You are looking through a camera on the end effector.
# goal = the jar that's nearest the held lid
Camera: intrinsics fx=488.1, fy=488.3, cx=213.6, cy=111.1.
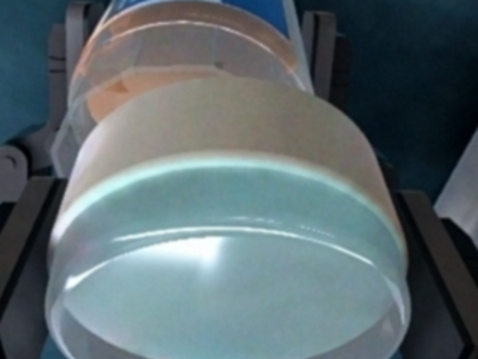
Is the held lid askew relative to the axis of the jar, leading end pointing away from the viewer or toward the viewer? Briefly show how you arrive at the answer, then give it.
Leading end at (225, 200)
30 mm back along its center line: (226, 328)
If it were straight, that would be at (222, 323)
The difference has a component of 5.2 px away from the viewer
At about 3.27 px/mm, that's 5.2 / 3.27 = 1.6 mm
Its tail end leans asin(1.6 / 30) = 3° that way, so its leading end points toward the viewer
Answer: Toward
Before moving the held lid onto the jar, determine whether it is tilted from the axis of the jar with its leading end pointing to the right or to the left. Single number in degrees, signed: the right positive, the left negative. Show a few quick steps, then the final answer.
Leading end at (225, 200)
30 mm back along its center line: (226, 328)
If it were straight, that would be at (222, 323)
The difference has a component of 4.6 px to the right
At about 5.67 px/mm, that's 4.6 / 5.67 = 0.8 mm
Its tail end leans asin(0.8 / 30) = 2° that way, so its leading end points to the left
Answer: -2
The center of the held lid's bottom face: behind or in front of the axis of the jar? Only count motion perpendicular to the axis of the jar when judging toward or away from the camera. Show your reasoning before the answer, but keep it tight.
Leading end at (225, 200), jar at (184, 178)
Gap along the axis ≈ 4.1 mm
Pushed straight on, it lands at (225, 187)
Its miss has a component of 6.3 px away from the viewer
Scale that way ≈ 3.19 px/mm
Offset = 6.3 / 3.19 = 2.0 mm
Answer: Behind
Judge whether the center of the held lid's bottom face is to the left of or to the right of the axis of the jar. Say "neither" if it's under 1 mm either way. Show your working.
Leading end at (225, 200), jar at (184, 178)
Gap along the axis ≈ 4.1 mm
Pushed straight on, it lands at (225, 187)
Its miss has a component of 41.9 px to the right
Scale that way ≈ 4.32 px/mm
Offset = 41.9 / 4.32 = 9.7 mm
Answer: Right
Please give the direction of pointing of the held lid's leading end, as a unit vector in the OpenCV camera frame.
[0.01, -0.61, 0.79]
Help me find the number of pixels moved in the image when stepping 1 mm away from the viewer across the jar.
3.2
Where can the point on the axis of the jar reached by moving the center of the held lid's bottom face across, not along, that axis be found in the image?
(182, 190)
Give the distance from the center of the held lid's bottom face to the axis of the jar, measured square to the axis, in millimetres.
9.9 mm
